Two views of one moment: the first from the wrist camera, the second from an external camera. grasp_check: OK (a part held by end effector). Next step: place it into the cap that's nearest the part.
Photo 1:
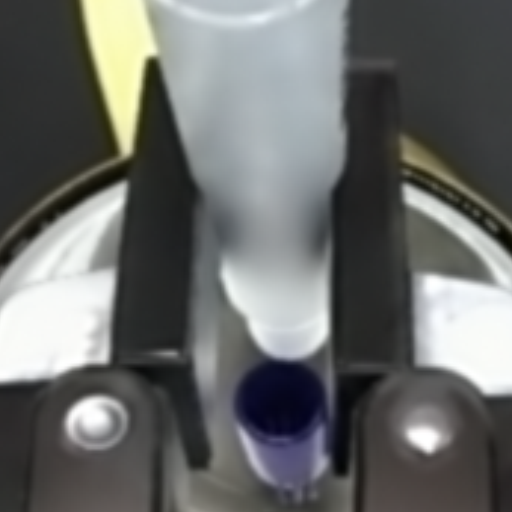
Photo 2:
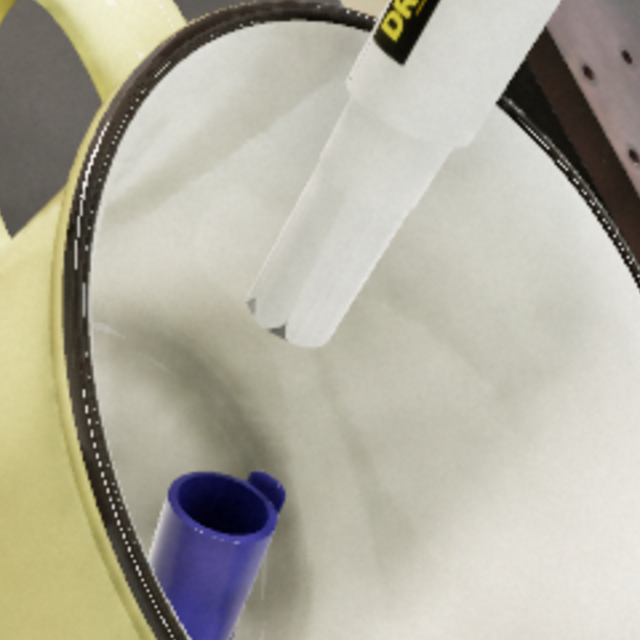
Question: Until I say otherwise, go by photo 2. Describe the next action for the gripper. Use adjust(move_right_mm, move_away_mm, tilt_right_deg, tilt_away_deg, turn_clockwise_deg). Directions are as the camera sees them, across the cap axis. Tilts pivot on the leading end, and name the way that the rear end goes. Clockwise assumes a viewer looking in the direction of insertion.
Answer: adjust(-0.2, -3.9, -10, 6, 0)
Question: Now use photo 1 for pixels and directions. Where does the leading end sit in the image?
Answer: [289, 320]
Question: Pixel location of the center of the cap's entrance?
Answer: [280, 401]
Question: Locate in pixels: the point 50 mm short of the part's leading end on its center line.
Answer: [276, 224]
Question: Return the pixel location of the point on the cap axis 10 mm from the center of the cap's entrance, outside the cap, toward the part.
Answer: [276, 380]
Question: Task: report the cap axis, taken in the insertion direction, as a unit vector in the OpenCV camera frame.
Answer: [0.03, 0.50, 0.87]
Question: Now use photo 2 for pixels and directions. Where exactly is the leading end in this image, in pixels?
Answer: [288, 316]
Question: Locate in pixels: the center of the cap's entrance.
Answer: [222, 504]
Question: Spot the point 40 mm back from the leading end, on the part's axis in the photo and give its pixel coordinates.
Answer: [458, 23]
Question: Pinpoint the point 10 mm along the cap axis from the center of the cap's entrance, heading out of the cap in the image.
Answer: [242, 446]
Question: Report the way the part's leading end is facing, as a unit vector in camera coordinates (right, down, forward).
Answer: [-0.32, 0.71, 0.62]
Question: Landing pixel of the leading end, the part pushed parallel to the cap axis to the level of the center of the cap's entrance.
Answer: [229, 489]
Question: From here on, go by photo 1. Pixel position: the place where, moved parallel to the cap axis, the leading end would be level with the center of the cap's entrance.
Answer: [299, 388]
